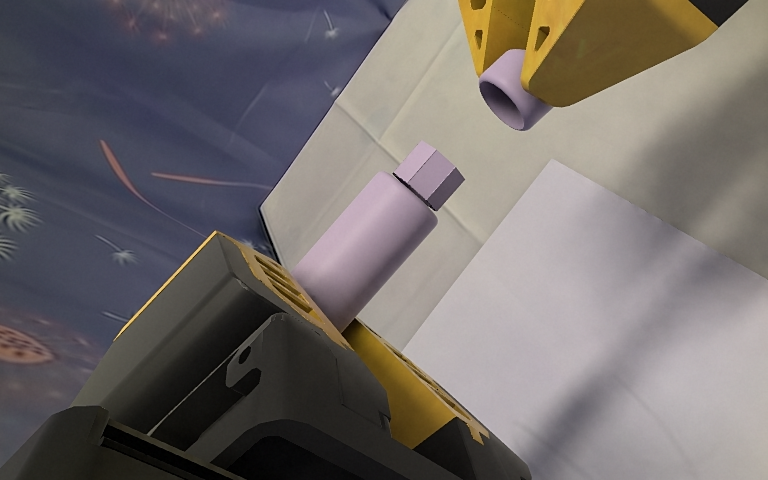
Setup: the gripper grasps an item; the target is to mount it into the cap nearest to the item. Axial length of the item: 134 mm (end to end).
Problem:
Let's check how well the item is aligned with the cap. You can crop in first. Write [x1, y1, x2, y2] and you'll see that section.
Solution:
[260, 30, 640, 410]
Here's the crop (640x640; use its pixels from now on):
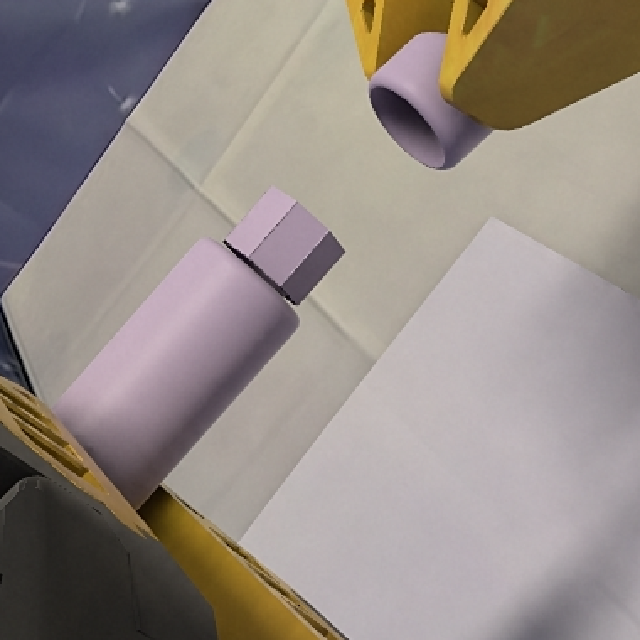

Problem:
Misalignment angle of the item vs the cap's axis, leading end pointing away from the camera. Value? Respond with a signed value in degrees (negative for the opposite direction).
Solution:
-1.2

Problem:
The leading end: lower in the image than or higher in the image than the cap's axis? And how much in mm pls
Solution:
0.0 mm

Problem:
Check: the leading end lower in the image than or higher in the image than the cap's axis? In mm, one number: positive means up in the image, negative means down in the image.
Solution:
0.0

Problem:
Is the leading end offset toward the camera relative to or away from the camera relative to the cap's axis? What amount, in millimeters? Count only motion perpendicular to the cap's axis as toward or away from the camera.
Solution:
Toward, 12.2 mm

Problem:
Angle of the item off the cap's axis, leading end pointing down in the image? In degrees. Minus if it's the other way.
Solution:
-5.9

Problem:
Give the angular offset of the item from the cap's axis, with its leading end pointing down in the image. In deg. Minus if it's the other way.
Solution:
-5.9

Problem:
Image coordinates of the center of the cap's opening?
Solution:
[406, 127]

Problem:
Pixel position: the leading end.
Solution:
[306, 220]

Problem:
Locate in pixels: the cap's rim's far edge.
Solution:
[394, 139]

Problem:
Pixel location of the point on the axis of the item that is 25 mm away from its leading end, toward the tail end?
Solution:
[203, 336]

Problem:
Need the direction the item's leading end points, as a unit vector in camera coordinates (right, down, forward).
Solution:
[0.66, -0.75, -0.04]

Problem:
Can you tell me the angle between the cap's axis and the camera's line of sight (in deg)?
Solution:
70.8°

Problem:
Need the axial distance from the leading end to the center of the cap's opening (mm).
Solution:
26.2 mm

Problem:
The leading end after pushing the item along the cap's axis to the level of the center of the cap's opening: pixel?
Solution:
[426, 109]
